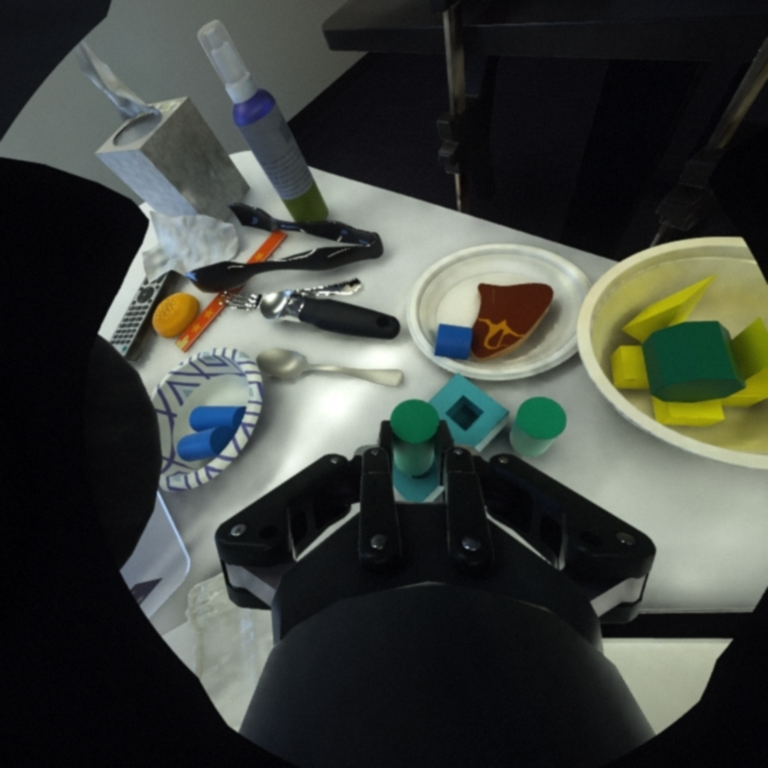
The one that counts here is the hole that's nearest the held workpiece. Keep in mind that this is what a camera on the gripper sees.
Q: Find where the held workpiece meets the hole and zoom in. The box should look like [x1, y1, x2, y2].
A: [360, 420, 470, 530]
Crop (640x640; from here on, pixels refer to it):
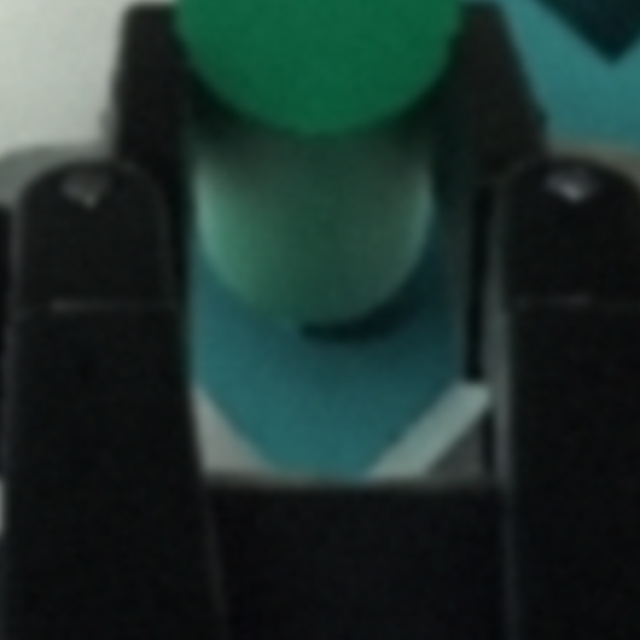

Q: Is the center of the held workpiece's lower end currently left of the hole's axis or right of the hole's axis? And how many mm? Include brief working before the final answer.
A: Leading end at (311, 213), hole at (343, 225)
Gap along the axis ≈ 6.8 mm
Pushed straight in, it lands at (321, 223)
Its miss has a component of 22.2 px left
Scale that way ≈ 7.67 px/mm
Offset = 22.2 / 7.67 = 2.9 mm
=> 2.9 mm left

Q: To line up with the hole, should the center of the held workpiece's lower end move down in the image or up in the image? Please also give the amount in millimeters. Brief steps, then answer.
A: Leading end at (311, 213), hole at (343, 225)
Gap along the axis ≈ 6.8 mm
Pushed straight in, it lands at (321, 223)
Its miss has a component of 3.3 px up in the image
Scale that way ≈ 7.85 px/mm
Offset = 3.3 / 7.85 = 0.4 mm
=> 0.4 mm down

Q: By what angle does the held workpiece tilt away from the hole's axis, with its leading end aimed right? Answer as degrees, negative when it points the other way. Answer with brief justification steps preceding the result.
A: Leading end at (311, 213)
50 mm back along its center line: (316, 36)
If it were straight, that would be at (214, 120)
The difference has a component of 100.9 px right
At about 9.63 px/mm, that's 100.9 / 9.63 = 10.5 mm
Its rear end leans asin(10.5 / 50) = 12° that way, so its leading end points left
=> -12

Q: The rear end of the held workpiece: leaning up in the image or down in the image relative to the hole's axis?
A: up

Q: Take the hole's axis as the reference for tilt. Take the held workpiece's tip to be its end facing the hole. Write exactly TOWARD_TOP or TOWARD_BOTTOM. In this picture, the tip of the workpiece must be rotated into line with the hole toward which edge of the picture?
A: TOWARD_TOP
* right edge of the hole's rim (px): (457, 219)
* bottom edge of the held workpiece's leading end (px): (316, 325)
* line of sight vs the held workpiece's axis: 21 deg
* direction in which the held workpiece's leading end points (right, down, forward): [0.07, 0.56, 0.83]
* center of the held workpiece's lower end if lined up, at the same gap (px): (333, 215)
